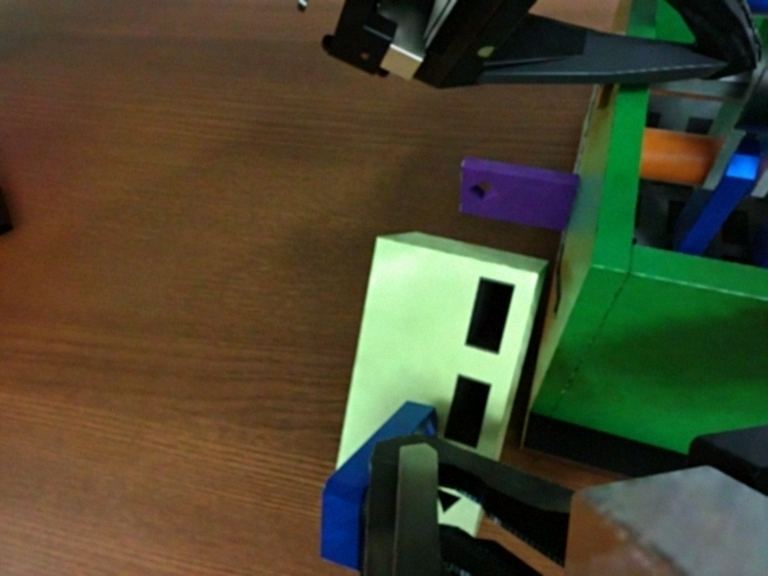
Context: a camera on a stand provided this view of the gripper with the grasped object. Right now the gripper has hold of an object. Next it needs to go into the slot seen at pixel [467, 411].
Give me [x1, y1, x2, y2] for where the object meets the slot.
[300, 320, 540, 560]
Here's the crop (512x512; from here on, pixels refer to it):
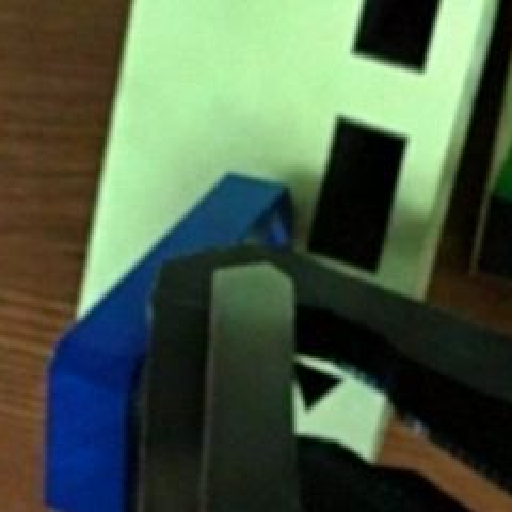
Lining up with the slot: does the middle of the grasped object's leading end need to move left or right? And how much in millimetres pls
Right, 11.2 mm
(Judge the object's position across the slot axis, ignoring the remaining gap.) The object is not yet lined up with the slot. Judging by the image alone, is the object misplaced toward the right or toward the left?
Toward the left
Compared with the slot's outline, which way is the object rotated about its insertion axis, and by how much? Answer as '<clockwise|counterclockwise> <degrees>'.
counterclockwise 8
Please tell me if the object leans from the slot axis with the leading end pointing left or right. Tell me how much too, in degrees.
Right, 1°
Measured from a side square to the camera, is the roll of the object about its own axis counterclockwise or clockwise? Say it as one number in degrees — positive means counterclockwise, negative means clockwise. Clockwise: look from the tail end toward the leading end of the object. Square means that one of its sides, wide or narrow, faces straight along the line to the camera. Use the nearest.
32
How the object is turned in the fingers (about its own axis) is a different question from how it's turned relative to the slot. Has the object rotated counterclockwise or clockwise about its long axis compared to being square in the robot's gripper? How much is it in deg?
Clockwise, 1°
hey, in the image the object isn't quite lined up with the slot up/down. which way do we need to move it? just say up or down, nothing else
up
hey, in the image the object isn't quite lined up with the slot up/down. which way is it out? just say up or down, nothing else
down
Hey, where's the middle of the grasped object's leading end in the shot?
(263, 229)
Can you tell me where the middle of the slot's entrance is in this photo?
(356, 195)
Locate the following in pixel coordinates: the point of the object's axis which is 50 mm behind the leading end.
(92, 442)
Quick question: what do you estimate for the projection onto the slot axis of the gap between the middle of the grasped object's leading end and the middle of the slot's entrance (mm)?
5.5 mm
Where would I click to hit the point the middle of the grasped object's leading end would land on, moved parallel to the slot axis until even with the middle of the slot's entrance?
(275, 214)
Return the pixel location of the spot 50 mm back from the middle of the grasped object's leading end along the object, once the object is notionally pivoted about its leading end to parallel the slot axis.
(103, 441)
